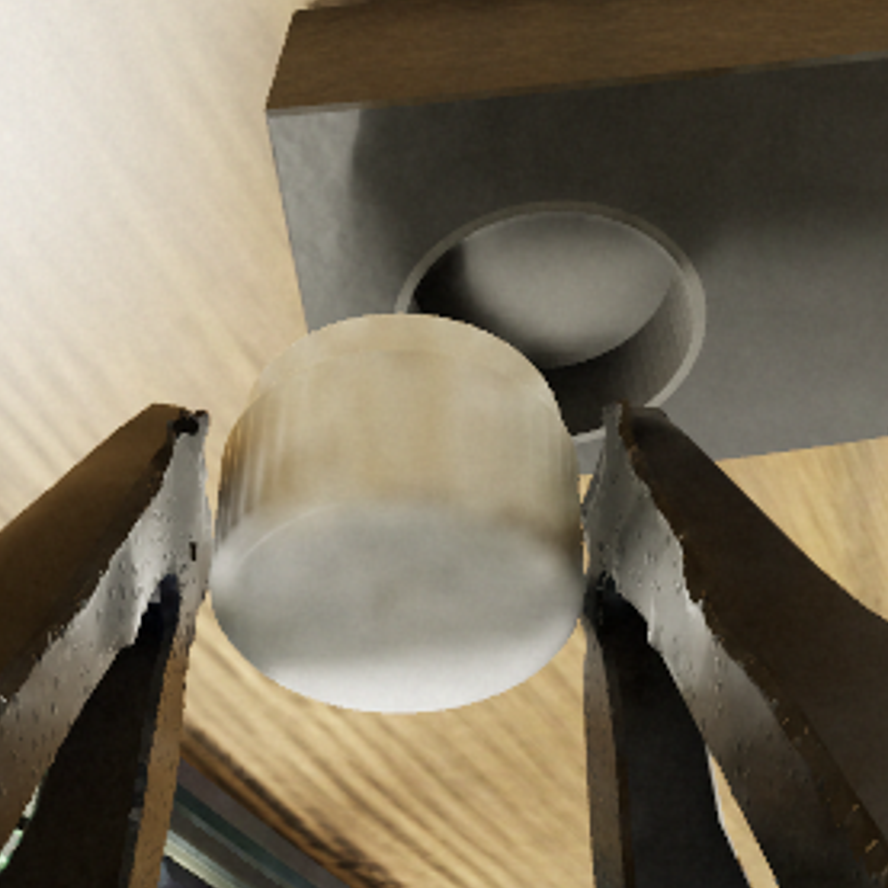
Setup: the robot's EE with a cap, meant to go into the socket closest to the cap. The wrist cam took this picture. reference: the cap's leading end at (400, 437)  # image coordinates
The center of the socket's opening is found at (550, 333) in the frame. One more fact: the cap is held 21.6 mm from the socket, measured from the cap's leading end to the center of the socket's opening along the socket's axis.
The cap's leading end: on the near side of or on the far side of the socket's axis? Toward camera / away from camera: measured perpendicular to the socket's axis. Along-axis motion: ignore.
Near side
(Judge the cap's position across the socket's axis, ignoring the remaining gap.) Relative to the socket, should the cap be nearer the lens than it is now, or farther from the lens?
Farther
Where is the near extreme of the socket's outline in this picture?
(550, 211)
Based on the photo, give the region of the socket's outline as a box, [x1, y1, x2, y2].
[404, 211, 694, 438]
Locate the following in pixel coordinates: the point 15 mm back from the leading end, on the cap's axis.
(398, 559)
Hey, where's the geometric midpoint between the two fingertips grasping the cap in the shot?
(397, 464)
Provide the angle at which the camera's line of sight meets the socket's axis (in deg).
39
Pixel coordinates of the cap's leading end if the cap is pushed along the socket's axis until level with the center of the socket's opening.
(408, 297)
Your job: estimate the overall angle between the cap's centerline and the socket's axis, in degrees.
2
